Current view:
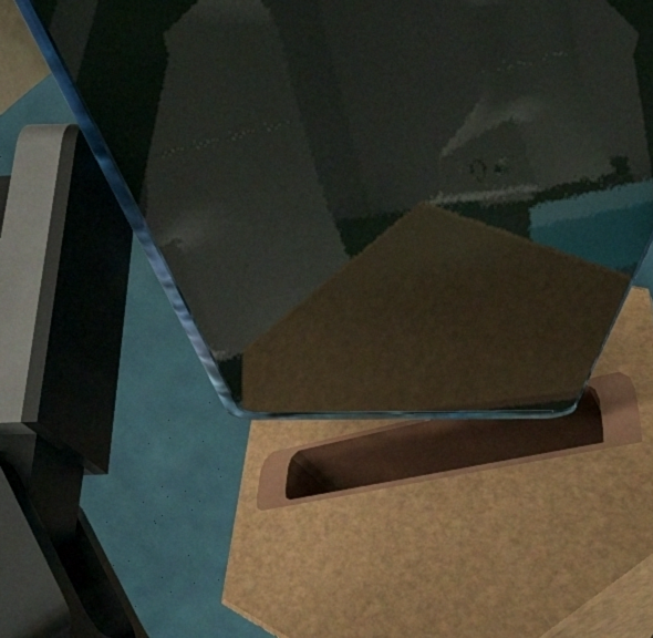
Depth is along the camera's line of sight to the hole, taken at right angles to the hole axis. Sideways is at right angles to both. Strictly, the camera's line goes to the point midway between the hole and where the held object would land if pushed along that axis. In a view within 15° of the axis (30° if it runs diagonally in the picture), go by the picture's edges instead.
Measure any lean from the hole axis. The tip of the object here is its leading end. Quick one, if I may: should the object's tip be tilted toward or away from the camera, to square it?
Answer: Toward

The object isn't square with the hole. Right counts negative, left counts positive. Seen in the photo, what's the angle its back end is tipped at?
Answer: -13°
